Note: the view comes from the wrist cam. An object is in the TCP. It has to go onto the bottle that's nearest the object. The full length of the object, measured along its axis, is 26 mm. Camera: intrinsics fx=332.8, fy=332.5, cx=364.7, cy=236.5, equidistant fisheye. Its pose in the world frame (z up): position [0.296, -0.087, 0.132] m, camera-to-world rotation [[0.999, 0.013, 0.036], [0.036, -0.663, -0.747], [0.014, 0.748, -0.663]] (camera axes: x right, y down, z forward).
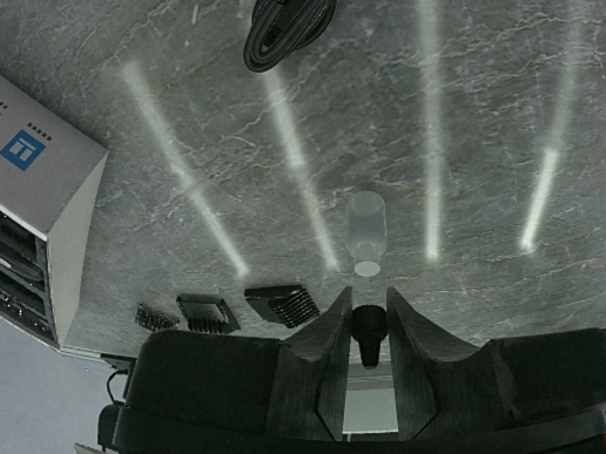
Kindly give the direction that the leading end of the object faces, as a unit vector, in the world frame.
[0.00, 0.00, -1.00]

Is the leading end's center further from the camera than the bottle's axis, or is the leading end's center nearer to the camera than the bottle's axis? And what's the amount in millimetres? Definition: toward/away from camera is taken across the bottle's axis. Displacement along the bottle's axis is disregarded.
7 mm further

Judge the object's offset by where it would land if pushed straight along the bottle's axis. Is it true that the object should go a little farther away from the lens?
No

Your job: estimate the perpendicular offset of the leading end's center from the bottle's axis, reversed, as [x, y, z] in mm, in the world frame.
[-0.7, 7.4, 0.0]

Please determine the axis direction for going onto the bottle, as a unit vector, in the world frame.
[0.00, 0.00, -1.00]

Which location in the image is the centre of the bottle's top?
x=367, y=269

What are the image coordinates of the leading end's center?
x=368, y=312

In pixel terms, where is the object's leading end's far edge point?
x=369, y=320

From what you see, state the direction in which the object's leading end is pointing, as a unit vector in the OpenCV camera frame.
[-0.02, -0.75, 0.66]

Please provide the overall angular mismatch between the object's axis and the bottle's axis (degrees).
0
